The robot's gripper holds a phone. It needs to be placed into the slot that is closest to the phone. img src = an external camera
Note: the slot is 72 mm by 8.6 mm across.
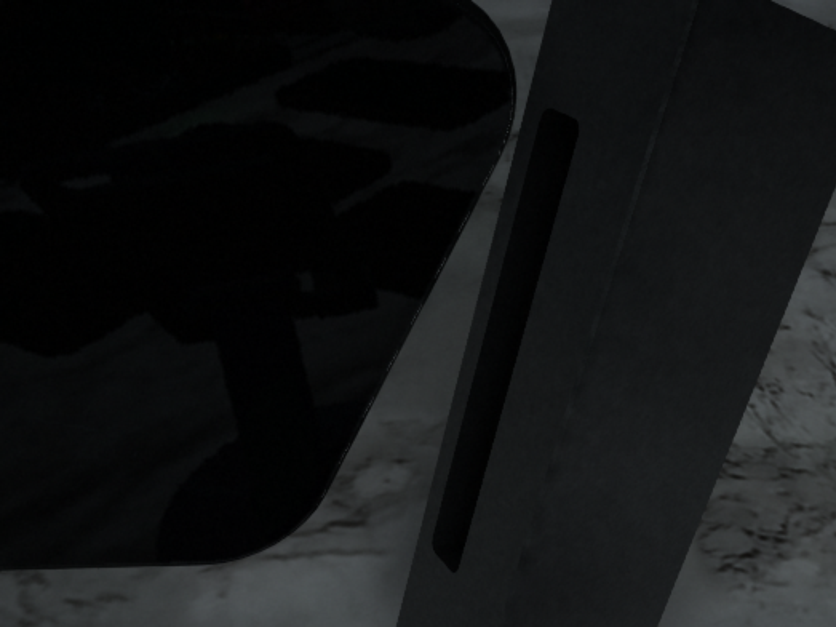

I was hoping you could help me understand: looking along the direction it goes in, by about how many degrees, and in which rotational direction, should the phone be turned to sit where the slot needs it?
8.0° counterclockwise
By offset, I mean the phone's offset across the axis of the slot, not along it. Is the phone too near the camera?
Yes
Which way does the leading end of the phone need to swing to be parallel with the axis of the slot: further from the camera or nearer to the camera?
Nearer
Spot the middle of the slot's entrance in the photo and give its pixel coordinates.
(495, 363)
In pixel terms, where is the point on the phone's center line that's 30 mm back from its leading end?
(133, 264)
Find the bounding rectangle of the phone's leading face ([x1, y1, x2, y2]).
[290, 83, 531, 530]
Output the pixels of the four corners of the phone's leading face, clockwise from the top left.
(493, 83), (531, 112), (313, 530), (290, 492)
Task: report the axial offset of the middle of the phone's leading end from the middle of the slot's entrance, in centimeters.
2.3 cm
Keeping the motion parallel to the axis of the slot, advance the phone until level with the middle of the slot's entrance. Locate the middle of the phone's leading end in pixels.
(545, 329)
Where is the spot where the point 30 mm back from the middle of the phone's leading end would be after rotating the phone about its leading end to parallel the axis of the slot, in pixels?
(118, 315)
